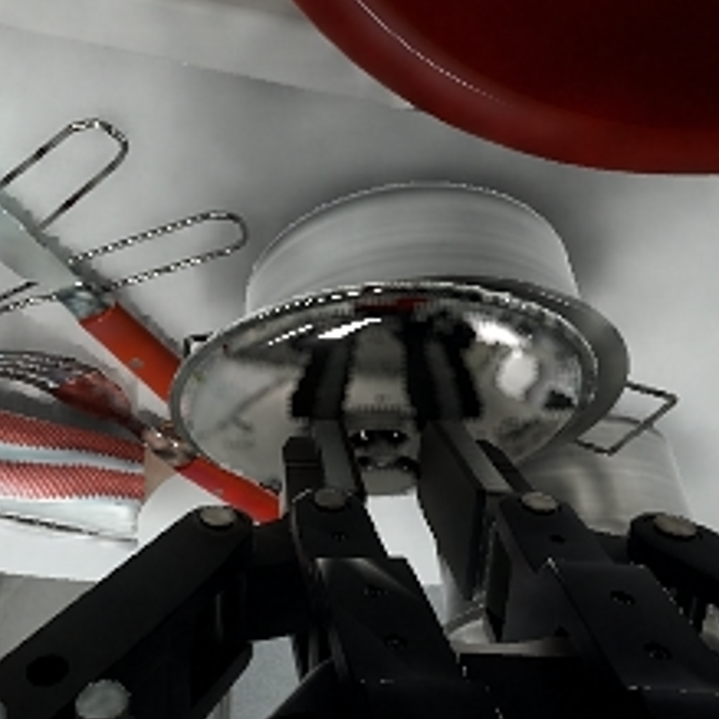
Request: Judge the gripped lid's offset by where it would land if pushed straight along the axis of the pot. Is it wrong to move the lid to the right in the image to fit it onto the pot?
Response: No
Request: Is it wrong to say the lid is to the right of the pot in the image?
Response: Yes
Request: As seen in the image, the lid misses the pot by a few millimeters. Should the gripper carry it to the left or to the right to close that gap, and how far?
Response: To the right, 10.0 mm
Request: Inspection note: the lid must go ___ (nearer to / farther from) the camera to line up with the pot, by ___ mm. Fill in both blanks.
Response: Farther from, 19.1 mm
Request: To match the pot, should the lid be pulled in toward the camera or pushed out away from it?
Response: Pushed out
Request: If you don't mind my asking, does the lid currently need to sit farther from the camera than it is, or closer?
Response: farther
